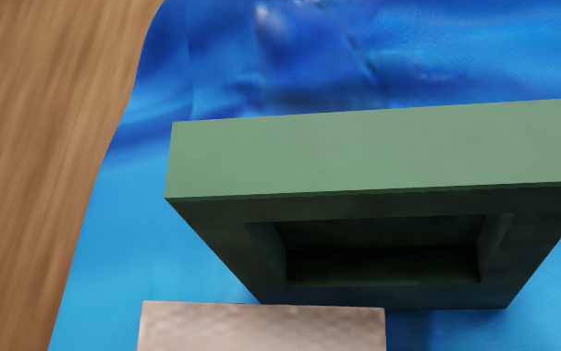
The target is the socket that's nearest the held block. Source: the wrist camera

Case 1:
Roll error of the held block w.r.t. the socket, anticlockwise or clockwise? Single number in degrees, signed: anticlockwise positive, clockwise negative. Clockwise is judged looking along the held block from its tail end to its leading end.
-11.8
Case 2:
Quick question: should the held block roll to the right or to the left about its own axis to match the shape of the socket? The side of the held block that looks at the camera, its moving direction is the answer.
left
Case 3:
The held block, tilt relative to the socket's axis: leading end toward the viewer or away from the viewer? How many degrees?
0.4° toward
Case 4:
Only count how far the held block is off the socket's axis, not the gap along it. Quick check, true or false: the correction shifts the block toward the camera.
True
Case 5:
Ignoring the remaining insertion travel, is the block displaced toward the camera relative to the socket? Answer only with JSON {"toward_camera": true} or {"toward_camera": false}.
{"toward_camera": false}
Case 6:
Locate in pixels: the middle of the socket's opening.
[378, 257]
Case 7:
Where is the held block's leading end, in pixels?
[262, 325]
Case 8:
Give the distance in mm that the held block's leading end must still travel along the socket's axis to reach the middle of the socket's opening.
14 mm
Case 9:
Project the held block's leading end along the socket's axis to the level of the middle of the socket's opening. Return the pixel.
[264, 275]
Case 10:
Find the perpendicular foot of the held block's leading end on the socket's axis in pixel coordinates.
[380, 312]
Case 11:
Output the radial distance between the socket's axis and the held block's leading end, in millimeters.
37
